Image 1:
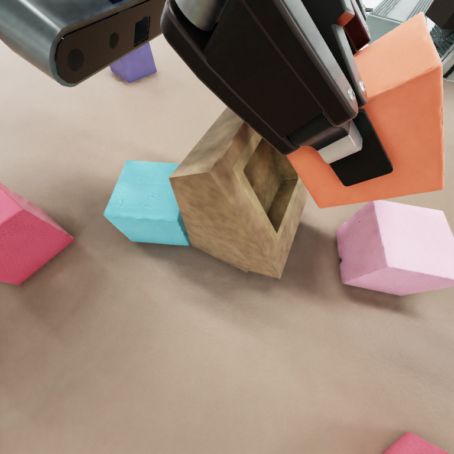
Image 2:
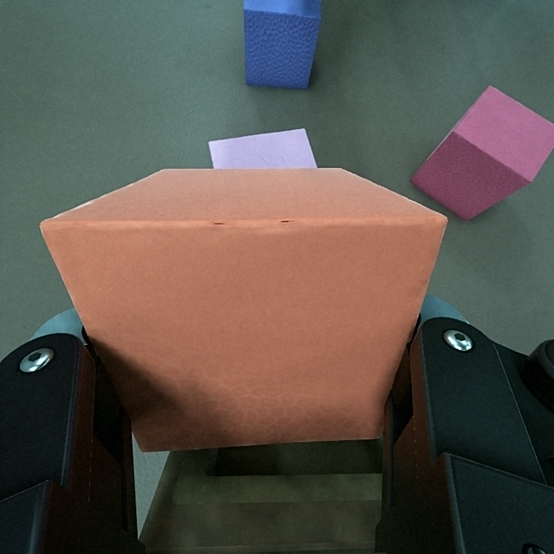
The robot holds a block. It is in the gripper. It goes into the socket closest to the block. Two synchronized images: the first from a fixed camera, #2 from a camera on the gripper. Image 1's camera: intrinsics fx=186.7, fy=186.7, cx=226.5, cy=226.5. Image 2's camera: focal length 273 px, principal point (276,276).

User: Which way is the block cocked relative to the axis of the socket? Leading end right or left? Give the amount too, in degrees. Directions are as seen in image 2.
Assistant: Right, 2 deg

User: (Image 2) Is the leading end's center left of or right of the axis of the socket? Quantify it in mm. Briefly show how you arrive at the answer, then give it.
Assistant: Leading end at (262,359), socket at (305,394)
Gap along the axis ≈ 19.0 mm
Pushed straight in, it lands at (260,403)
Its miss has a component of 44.4 px left
Scale that way ≈ 2.59 px/mm
Offset = 44.4 / 2.59 = 17.1 mm
Answer: Left, 17.1 mm

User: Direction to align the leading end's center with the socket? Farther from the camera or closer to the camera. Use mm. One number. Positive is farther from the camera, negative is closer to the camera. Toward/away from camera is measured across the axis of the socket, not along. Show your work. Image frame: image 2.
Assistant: Image 2: leading end at (262,359), socket at (305,394)
Image 1: leading end at (308,151), socket at (277,175)
Let g be the gap along the axis, d the offset away from image 2's camera, and s the offset to the right in image 2
s ≈ -17.1 mm
In image 2 it looks 9.3 mm out along the axis: 0.77 g + 0.64 d + 0.06 s = 9.3
In image 1 it looks -14.7 mm across the axis (down is positive): 0.85 d + 0.52 s = -14.7
Solving: g = 19.1 mm, d = -6.8 mm
Answer: 6.8

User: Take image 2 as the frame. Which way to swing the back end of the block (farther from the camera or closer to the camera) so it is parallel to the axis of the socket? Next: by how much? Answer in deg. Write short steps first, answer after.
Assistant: If it were straight, the block would be seen about 56° from end-on
It's seen about 44° from end-on
Its back end leans 56 - 44 = 12° closer to the camera, so its leading end points farther from the camera
Answer: Farther, 12 deg
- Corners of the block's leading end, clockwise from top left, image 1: (299,89), (328,156), (317,211), (276,141)
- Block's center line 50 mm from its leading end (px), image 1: (405,113)
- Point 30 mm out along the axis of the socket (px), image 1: (321,171)
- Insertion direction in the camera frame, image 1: [-0.77, -0.08, 0.63]
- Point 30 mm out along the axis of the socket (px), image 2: (312,326)
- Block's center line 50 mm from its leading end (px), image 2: (257,223)
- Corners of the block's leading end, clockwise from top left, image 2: (191,311), (329,306), (381,440), (139,455)
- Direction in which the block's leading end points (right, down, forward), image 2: [0.00, 0.87, 0.49]
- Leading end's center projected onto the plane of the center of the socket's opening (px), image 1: (283,155)

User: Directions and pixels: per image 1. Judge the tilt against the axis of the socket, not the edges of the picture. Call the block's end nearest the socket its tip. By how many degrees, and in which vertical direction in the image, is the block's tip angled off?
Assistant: 12° down

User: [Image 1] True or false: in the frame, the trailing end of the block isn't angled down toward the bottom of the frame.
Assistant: True

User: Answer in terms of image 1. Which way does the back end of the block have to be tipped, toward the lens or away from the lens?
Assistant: Away from the lens

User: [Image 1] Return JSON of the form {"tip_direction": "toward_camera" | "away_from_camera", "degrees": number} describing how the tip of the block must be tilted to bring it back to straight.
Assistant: {"tip_direction": "toward_camera", "degrees": 4}
